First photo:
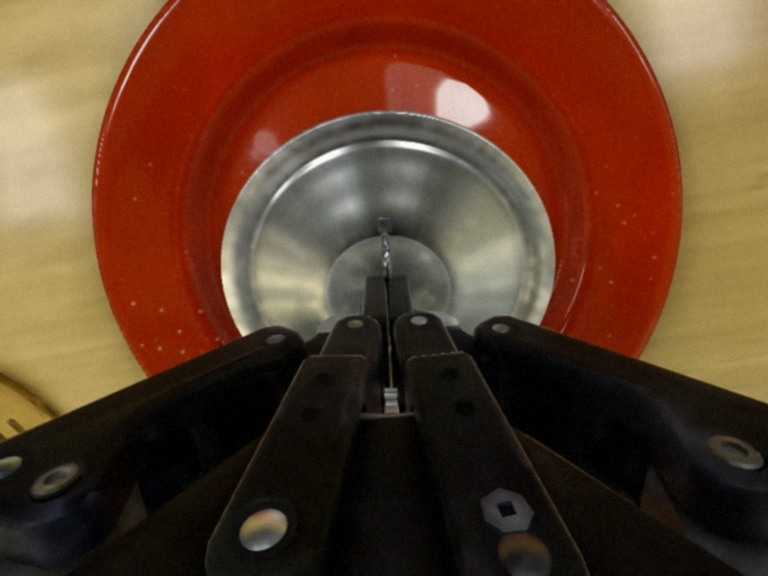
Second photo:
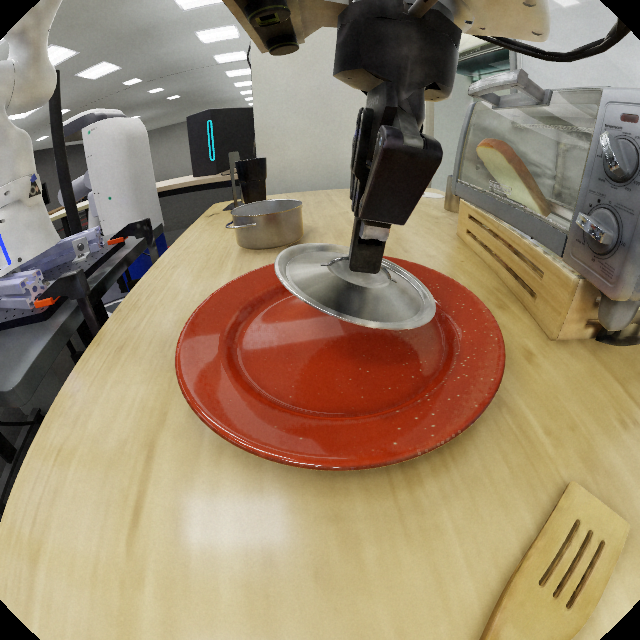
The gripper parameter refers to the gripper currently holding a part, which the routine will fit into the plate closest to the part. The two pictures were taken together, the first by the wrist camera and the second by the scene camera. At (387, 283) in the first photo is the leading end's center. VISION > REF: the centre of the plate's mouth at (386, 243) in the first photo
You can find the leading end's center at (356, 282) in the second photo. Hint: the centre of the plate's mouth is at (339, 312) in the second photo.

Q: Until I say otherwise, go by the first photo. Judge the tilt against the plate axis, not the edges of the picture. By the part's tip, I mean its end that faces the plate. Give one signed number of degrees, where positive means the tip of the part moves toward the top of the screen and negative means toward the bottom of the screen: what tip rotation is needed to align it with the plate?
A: -16
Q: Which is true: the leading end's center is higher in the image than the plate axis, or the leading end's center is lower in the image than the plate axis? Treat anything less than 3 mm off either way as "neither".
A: Lower
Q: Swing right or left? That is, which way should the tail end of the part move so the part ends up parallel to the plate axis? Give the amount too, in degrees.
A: 1° left
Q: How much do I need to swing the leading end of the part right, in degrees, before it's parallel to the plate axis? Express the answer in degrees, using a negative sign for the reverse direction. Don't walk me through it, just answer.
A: 1
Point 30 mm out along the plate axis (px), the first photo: (387, 250)
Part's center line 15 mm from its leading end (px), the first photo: (388, 302)
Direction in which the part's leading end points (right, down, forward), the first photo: [-0.01, -0.46, 0.89]
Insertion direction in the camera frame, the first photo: [0.01, -0.19, 0.98]
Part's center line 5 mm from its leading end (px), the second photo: (358, 276)
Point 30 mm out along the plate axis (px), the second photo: (338, 277)
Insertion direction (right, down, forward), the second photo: [0.06, 0.82, 0.56]
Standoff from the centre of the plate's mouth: 25.3 mm
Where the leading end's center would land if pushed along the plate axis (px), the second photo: (355, 311)
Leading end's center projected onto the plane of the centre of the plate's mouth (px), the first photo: (387, 273)
